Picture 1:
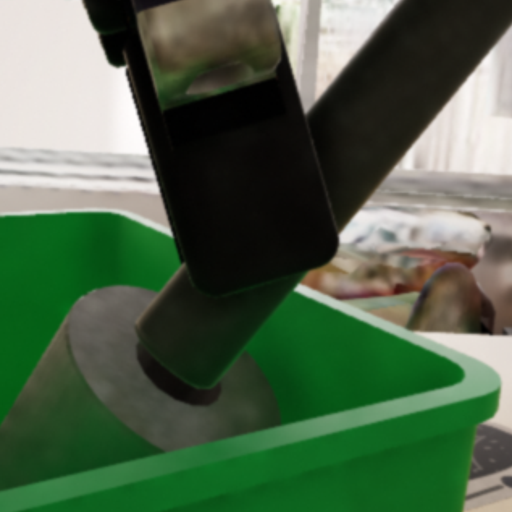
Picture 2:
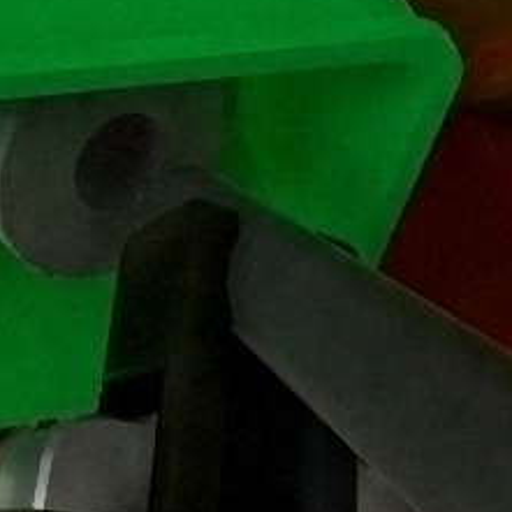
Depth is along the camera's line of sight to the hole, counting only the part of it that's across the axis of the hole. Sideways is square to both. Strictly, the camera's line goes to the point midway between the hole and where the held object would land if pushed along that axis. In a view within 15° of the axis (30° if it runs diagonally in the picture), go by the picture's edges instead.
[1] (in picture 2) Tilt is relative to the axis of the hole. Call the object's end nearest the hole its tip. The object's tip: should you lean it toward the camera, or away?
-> toward
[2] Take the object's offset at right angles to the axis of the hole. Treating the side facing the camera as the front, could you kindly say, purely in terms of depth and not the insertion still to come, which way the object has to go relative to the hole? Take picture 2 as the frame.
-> Toward the front
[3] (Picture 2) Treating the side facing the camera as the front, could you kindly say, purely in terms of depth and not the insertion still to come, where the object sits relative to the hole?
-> Behind it
